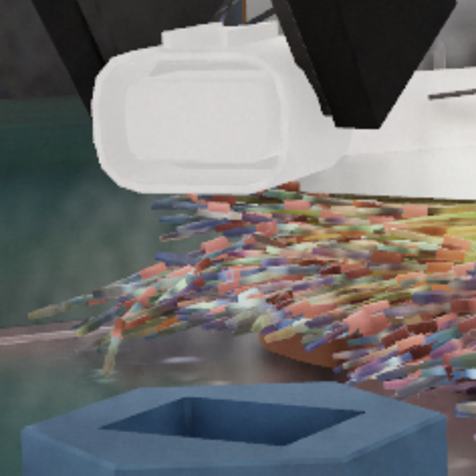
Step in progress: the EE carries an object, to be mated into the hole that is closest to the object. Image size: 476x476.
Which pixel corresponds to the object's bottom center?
[228, 182]
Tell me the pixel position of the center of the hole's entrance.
[232, 420]
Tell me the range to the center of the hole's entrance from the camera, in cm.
34.1 cm
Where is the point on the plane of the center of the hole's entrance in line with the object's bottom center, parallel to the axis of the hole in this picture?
[237, 416]
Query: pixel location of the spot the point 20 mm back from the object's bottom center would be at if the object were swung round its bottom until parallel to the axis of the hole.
[222, 37]
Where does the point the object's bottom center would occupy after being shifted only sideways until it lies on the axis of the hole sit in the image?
[223, 184]
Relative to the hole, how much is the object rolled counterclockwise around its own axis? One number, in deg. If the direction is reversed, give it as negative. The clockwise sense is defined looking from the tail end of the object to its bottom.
6.9
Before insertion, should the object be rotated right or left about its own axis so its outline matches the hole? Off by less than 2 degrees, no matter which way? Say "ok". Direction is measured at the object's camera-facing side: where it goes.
Left
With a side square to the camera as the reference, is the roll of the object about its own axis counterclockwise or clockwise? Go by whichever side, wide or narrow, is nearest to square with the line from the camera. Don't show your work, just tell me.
Clockwise
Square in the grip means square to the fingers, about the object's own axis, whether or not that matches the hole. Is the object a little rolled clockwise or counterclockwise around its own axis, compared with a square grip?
Counterclockwise
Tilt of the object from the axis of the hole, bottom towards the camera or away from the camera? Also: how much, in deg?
Away, 0.9 degrees
